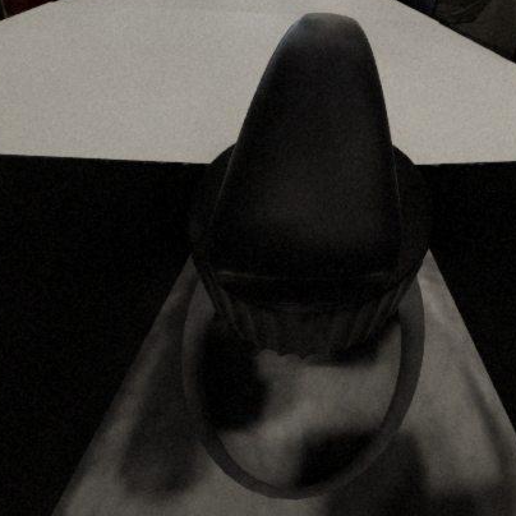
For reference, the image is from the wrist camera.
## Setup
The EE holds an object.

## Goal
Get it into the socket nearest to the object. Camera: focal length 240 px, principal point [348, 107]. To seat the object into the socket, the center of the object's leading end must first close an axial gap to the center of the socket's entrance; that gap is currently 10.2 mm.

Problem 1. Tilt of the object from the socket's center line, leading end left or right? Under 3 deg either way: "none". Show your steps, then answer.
Leading end at [316, 224]
50 mm back along its center line: [324, 91]
If it were straight, that would be at [328, 107]
The difference has a component of 5.8 px left
At about 4.15 px/mm, that's 5.8 / 4.15 = 1.4 mm
Its rear end leans asin(1.4 / 50) = 2° that way, so its leading end points right
Answer: none
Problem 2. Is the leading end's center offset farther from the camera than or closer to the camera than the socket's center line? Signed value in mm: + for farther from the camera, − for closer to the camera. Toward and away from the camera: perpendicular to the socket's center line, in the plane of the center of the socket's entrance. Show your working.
Leading end at [316, 224], socket at [313, 287]
Gap along the axis ≈ 10.2 mm
Pushed straight in, it lands at [314, 238]
Its miss has a component of 48.1 px farther from the camera
Scale that way ≈ 3.19 px/mm
Offset = 48.1 / 3.19 = 15.1 mm
Answer: 15.1
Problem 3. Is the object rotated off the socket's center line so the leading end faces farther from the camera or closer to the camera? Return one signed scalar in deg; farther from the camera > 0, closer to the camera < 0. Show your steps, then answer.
Leading end at [316, 224]
50 mm back along its center line: [324, 91]
If it were straight, that would be at [328, 107]
The difference has a component of 16.6 px farther from the camera
At about 2.27 px/mm, that's 16.6 / 2.27 = 7.3 mm
Its rear end leans asin(7.3 / 50) = 8° that way, so its leading end points closer to the camera
Answer: -8
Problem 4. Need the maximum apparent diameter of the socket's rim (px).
310
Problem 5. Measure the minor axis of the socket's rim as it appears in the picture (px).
238
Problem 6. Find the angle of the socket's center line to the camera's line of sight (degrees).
18
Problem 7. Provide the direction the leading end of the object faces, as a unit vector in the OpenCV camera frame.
[-0.10, 0.89, 0.44]
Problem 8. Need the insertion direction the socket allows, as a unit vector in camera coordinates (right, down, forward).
[-0.13, 0.81, 0.57]
